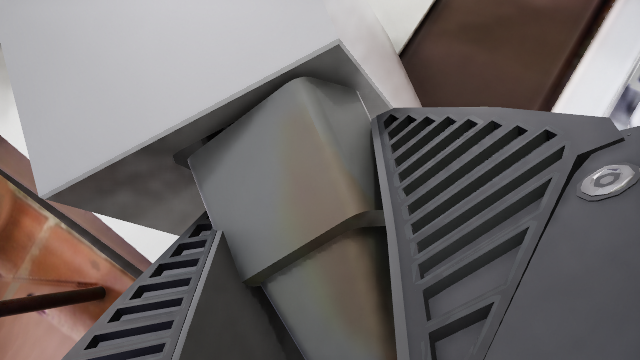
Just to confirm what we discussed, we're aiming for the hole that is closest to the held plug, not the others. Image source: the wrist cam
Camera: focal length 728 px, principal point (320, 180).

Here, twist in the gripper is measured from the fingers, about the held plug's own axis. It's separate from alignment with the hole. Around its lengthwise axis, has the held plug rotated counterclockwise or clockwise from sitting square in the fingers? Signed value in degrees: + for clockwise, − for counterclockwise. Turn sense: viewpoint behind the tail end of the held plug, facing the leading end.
-15
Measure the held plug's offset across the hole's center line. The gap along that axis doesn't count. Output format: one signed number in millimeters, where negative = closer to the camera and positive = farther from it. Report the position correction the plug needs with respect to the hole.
4.7
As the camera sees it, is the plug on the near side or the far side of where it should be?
the near side
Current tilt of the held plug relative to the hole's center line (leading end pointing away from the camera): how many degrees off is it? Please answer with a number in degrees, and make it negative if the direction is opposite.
-2
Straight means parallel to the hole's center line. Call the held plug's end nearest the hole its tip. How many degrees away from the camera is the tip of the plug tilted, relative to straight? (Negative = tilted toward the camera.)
-2°
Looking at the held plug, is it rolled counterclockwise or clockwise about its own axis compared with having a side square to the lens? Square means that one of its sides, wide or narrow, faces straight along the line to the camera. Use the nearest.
counterclockwise
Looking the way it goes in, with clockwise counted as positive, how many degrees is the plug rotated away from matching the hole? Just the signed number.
-16
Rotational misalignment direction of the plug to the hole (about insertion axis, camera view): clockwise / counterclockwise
counterclockwise
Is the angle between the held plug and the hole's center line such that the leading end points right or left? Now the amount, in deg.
3° left
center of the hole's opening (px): (265, 137)
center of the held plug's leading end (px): (273, 126)
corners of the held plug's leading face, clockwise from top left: (180, 163), (299, 73), (363, 91), (253, 168)
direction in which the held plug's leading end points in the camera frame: [-0.40, -0.87, 0.28]
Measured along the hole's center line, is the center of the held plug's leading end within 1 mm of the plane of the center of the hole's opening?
yes
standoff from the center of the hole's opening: 0.8 mm
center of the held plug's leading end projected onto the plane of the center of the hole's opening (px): (272, 122)
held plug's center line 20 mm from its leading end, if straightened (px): (318, 244)
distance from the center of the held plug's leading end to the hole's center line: 5.1 mm
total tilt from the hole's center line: 4°
